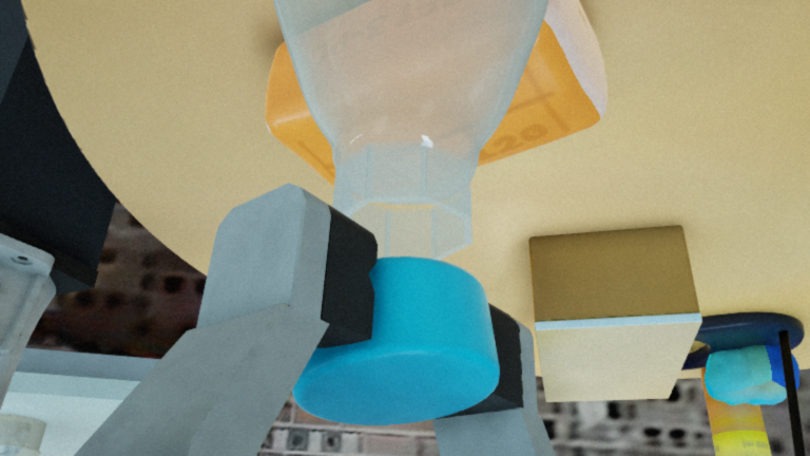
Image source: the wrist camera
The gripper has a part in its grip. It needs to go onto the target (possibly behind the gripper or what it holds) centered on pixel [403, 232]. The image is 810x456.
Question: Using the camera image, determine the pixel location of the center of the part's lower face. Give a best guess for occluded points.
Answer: [390, 304]

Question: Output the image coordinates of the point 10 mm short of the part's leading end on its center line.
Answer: [394, 362]

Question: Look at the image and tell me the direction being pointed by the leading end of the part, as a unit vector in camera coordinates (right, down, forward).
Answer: [-0.09, -0.83, 0.56]

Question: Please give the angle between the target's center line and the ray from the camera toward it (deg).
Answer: 61.3

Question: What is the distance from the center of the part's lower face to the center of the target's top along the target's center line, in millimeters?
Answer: 15

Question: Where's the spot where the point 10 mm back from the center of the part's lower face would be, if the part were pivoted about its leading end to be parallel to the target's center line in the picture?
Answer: [387, 364]

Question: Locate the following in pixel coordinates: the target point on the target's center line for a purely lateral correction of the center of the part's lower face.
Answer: [401, 312]

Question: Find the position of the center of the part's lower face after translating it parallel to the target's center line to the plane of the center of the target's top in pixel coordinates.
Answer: [393, 222]

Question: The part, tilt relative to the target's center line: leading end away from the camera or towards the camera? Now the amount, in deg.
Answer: 5.0 deg away

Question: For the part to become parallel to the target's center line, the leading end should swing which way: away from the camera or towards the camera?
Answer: Towards

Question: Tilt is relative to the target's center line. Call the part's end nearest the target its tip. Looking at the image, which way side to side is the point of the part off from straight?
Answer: Left

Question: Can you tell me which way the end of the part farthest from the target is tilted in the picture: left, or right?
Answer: Right

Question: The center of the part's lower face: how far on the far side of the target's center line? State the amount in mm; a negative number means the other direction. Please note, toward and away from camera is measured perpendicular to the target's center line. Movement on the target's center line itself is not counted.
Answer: -4

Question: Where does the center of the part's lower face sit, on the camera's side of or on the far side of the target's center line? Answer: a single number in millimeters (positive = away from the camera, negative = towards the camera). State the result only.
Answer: -4
